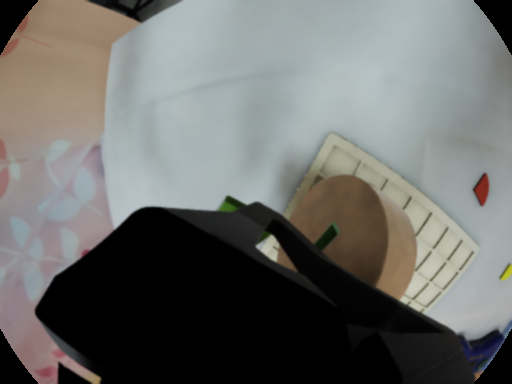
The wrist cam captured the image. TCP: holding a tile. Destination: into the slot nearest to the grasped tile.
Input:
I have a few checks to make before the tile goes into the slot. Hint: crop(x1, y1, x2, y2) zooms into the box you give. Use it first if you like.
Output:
crop(210, 190, 340, 320)
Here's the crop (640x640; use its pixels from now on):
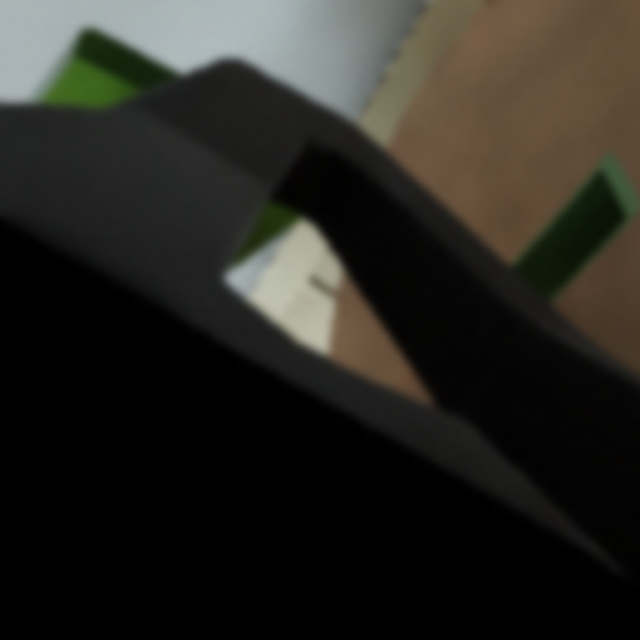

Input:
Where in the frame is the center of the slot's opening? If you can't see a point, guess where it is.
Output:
[530, 283]

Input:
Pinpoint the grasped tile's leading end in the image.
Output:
[261, 234]

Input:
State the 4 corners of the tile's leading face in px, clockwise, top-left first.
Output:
[195, 269], [345, 154], [343, 189], [190, 301]

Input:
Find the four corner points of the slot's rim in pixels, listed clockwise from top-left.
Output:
[601, 167], [628, 217], [461, 388], [445, 337]

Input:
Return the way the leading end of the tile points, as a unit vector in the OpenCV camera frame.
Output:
[0.84, 0.45, 0.30]

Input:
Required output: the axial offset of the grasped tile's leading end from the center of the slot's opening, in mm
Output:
32.0

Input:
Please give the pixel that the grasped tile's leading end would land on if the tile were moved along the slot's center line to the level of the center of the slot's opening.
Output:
[521, 306]

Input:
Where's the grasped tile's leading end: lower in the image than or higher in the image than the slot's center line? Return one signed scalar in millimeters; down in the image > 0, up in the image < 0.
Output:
2.6

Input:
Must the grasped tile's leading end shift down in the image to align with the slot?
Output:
No

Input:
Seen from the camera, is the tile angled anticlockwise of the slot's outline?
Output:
No

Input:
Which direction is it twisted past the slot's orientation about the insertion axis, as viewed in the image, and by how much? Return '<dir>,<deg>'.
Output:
clockwise,15
